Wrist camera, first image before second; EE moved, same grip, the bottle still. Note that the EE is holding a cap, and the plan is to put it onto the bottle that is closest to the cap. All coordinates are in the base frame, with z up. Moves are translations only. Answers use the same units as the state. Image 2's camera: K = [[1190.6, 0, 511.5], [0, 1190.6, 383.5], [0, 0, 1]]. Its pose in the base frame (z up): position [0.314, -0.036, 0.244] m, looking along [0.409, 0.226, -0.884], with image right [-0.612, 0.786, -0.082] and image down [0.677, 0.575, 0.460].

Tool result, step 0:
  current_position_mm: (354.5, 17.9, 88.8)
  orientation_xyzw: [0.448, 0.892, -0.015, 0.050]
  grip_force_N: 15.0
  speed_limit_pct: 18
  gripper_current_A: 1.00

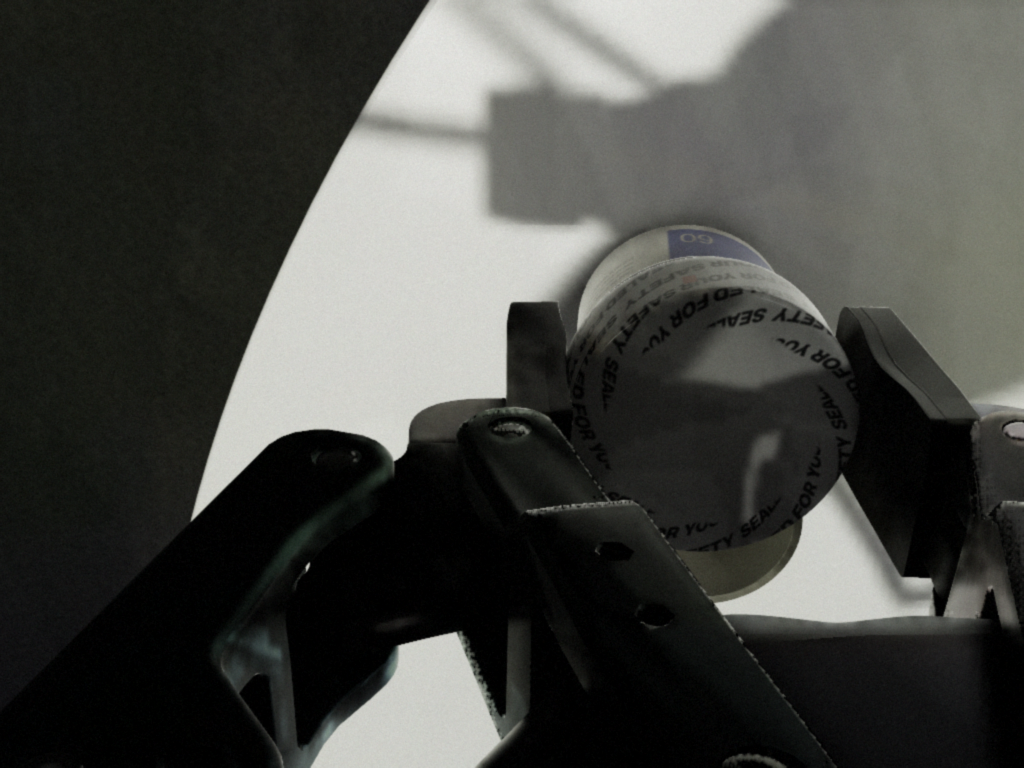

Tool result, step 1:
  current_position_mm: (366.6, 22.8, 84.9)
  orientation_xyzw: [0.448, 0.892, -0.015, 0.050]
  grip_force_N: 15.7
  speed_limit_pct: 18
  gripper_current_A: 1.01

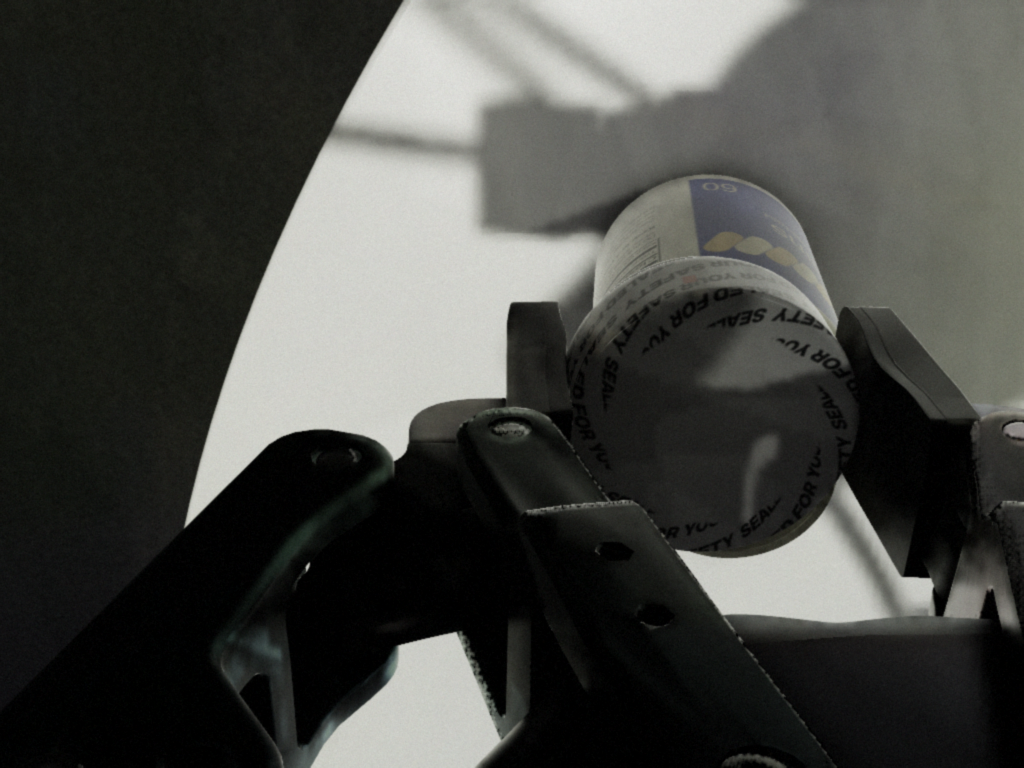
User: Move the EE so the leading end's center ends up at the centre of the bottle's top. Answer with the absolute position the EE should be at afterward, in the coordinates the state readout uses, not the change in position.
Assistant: (376.8, 40.3, 81.2)
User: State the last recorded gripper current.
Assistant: 1.01 A
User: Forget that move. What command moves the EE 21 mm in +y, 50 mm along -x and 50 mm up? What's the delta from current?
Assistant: (-50.0, 21.0, 50.0)
